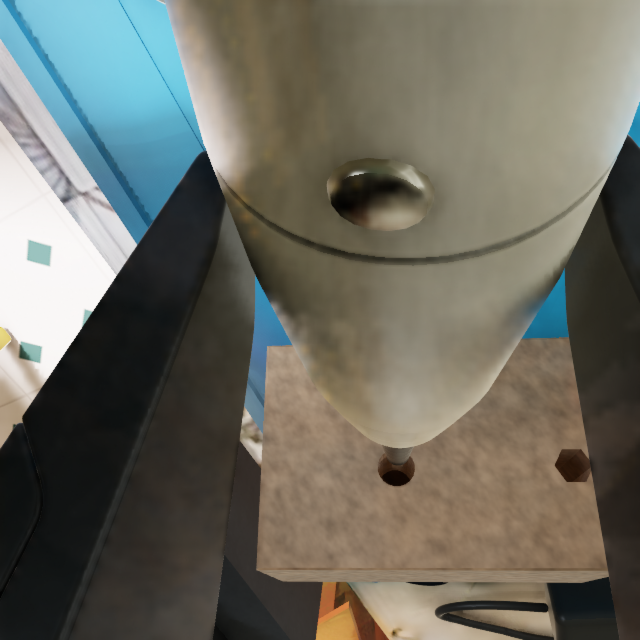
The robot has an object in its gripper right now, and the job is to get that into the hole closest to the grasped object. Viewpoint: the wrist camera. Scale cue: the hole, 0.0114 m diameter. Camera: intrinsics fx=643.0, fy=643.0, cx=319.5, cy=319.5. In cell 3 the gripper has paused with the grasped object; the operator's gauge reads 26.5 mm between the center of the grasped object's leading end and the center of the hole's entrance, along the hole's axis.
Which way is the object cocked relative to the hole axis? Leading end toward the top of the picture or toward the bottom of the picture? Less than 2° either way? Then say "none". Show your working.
Leading end at (397, 453)
50 mm back along its center line: (399, 395)
If it were straight, that would be at (401, 393)
The difference has a component of 1.7 px toward the bottom of the picture
At about 4.77 px/mm, that's 1.7 / 4.77 = 0.4 mm
Its back end leans asin(0.4 / 50) = 0° that way
=> none
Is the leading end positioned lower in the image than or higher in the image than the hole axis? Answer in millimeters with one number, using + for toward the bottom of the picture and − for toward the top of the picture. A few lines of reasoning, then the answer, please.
Leading end at (397, 453), hole at (396, 467)
Gap along the axis ≈ 26.5 mm
Pushed straight in, it lands at (396, 474)
Its miss has a component of 7.1 px toward the bottom of the picture
Scale that way ≈ 3.26 px/mm
Offset = 7.1 / 3.26 = 2.2 mm
=> 2.2
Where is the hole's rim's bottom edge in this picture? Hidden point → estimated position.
(397, 486)
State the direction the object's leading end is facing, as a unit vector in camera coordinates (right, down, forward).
[0.10, 0.42, 0.90]
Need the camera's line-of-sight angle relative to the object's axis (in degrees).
13°
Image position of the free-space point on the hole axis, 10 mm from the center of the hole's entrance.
(396, 459)
